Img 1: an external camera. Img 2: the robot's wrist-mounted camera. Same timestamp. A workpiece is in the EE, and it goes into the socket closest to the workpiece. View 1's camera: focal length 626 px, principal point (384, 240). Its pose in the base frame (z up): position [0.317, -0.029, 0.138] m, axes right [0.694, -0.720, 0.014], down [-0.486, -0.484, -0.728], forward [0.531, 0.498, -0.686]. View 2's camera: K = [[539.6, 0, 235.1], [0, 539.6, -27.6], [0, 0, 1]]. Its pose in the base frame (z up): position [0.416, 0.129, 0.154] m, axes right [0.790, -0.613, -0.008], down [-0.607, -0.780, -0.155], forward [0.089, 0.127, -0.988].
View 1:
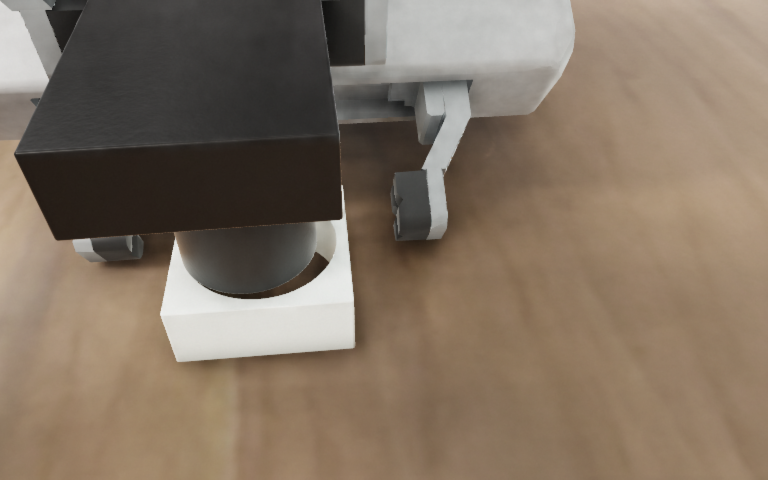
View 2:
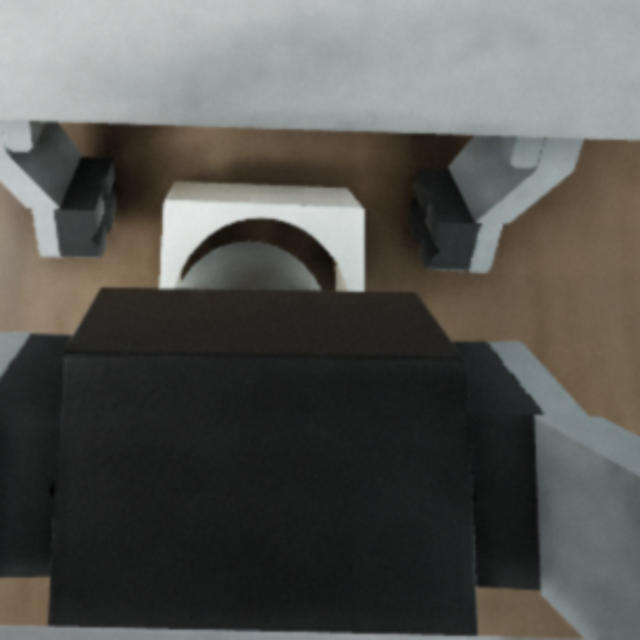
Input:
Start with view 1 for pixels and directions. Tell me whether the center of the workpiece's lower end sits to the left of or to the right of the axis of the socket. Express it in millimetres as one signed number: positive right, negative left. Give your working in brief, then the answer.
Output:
Leading end at (250, 244), socket at (261, 242)
Gap along the axis ≈ 1.4 mm
Pushed straight in, it lands at (251, 248)
Its miss has a component of 11.1 px left
Scale that way ≈ 3.74 px/mm
Offset = 11.1 / 3.74 = 3.0 mm
Answer: -3.0
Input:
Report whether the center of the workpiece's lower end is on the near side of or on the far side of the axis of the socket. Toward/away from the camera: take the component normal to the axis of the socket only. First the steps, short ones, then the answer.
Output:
View 1: leading end at (250, 244), socket at (261, 242)
View 2: leading end at (249, 324), socket at (261, 312)
Let g be the gap along the axis, d the offset away from view 1's camera, and s the offset to the right in view 1
s ≈ -3.0 mm
In view 1 it looks 0.0 mm out along the axis: 0.73 g + 0.68 d + 0.01 s = 0.0
In view 2 it looks 2.1 mm out along the axis: 0.4 g - 0.92 d - 0.03 s = 2.1
Solving: g = 1.5 mm, d = -1.5 mm
Answer: Near side
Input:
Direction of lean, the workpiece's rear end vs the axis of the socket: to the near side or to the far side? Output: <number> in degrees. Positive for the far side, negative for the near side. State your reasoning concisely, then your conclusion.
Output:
Leading end at (250, 244)
50 mm back along its center line: (219, 78)
If it were straight, that would be at (219, 76)
The difference has a component of 2.2 px to the near side
At about 2.28 px/mm, that's 2.2 / 2.28 = 1.0 mm
Its rear end leans asin(1.0 / 50) = 1° that way, so its leading end points to the far side
Answer: -1
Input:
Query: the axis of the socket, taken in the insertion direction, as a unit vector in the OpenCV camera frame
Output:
[-0.01, 0.73, 0.69]
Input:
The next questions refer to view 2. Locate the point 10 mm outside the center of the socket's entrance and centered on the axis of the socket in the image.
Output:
(263, 334)
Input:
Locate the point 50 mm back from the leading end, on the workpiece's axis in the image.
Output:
(256, 514)
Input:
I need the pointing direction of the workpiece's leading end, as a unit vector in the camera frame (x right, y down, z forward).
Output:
[0.01, 0.14, 0.99]
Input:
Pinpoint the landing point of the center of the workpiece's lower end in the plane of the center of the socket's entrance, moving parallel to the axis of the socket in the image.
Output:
(249, 321)
